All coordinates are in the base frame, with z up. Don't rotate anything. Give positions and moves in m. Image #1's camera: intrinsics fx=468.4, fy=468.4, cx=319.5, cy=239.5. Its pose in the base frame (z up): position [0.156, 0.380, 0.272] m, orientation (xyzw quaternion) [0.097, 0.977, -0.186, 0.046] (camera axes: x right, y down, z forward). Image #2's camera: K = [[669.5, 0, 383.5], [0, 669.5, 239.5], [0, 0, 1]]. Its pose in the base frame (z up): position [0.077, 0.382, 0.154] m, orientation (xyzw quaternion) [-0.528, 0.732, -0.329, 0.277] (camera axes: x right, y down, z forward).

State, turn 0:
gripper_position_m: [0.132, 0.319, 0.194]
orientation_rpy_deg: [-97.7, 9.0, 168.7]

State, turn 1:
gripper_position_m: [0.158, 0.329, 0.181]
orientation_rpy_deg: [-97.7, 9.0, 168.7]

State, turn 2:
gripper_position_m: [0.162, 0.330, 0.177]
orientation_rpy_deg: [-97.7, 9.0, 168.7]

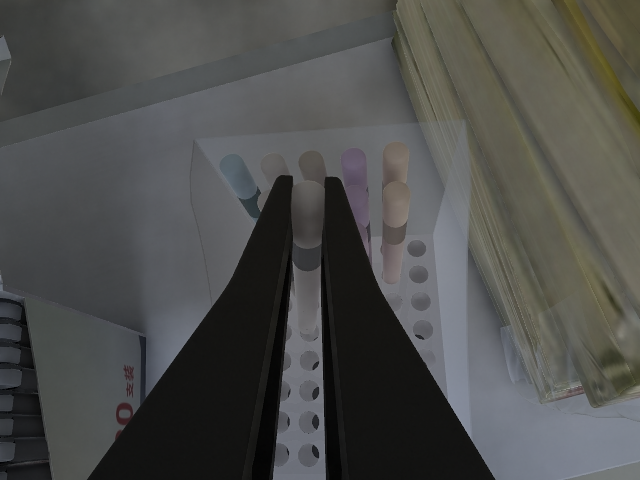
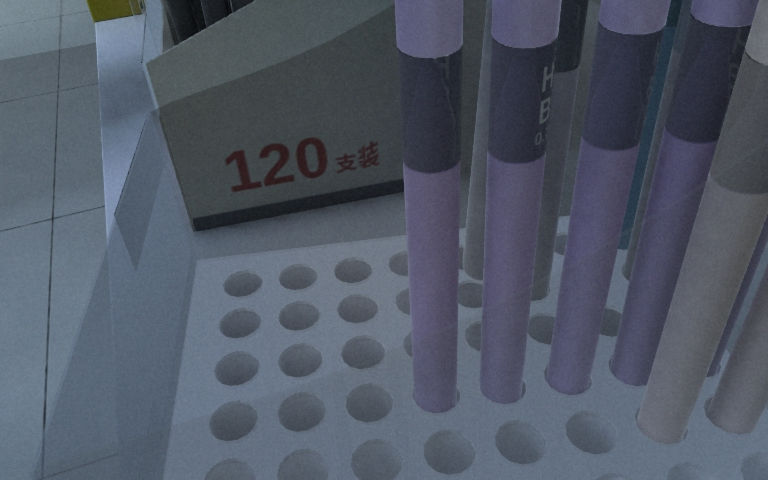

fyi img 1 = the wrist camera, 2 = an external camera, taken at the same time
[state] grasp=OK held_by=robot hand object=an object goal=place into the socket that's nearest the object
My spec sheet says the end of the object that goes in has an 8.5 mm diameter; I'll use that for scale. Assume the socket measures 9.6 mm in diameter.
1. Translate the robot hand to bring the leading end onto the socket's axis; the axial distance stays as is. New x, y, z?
[0.162, 0.332, 0.177]
